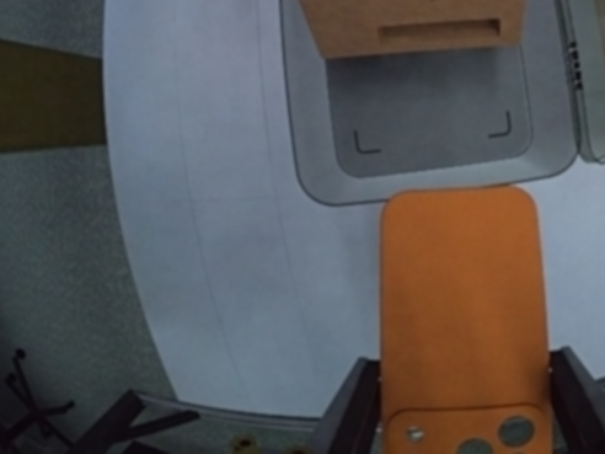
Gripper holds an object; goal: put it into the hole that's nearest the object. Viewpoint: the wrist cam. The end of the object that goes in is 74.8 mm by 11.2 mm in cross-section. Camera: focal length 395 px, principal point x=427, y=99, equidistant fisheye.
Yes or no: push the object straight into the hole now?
No. Tilt the object's rear end 7° nearer to the camera, pivoting on its leading end. Shift the object 4.9 mm to the left and 2.5 mm nearer to the camera. Then push it straight in.
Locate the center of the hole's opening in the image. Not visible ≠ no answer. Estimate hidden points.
x=439, y=31
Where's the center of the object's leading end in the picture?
x=458, y=190
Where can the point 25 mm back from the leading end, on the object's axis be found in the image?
x=460, y=240
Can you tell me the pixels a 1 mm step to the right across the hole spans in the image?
1.5
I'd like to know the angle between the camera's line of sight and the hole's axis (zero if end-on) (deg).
43°
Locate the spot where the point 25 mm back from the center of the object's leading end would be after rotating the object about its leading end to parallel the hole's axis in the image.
x=460, y=238
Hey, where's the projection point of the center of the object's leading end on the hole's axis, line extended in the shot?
x=447, y=188
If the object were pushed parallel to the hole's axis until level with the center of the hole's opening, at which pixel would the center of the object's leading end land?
x=447, y=33
